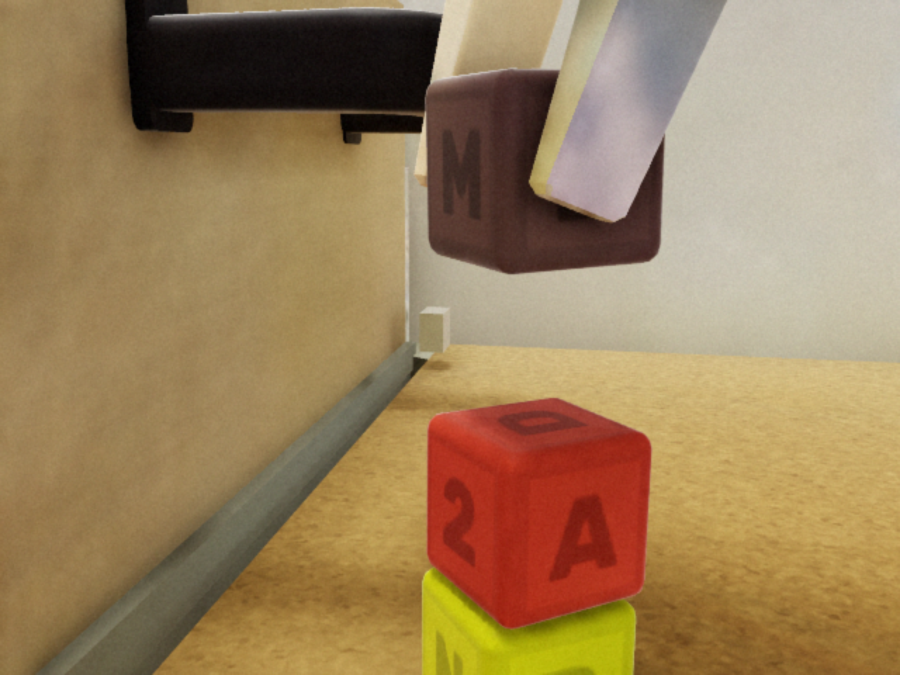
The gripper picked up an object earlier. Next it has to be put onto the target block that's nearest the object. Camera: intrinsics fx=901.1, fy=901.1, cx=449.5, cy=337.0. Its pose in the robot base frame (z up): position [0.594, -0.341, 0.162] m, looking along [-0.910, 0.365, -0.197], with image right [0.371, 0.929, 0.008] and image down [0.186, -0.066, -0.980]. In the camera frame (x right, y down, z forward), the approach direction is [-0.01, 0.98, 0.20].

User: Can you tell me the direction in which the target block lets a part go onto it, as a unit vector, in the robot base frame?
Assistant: [0.00, 0.00, -1.00]
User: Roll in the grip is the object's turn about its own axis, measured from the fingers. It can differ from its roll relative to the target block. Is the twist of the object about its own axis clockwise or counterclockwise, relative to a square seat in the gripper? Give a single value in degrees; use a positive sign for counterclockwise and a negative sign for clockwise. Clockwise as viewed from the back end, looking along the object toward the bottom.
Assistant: -5
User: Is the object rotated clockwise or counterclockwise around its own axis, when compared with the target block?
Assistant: clockwise
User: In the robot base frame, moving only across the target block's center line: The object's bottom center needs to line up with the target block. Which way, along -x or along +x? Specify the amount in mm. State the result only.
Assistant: 0.2 mm +x
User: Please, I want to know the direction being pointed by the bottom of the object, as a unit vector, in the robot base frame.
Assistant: [-0.02, 0.03, -1.00]
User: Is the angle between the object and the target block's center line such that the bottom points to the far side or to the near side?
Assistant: far side
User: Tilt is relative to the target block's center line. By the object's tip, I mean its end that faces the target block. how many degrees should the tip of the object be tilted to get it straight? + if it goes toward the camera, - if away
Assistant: +2°
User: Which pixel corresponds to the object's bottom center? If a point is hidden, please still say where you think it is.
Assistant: [539, 259]
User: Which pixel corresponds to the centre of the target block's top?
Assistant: [536, 421]
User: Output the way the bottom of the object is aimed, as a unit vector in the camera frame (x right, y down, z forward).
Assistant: [0.01, 0.97, 0.22]
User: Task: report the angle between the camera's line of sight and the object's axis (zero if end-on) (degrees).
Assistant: 82
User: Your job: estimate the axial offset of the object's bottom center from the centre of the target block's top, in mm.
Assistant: 32.5
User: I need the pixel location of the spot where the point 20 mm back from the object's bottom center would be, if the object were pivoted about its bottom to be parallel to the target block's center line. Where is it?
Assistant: [542, 153]
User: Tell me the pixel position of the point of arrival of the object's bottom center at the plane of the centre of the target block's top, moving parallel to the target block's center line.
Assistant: [535, 421]
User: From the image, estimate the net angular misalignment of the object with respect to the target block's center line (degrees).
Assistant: 2
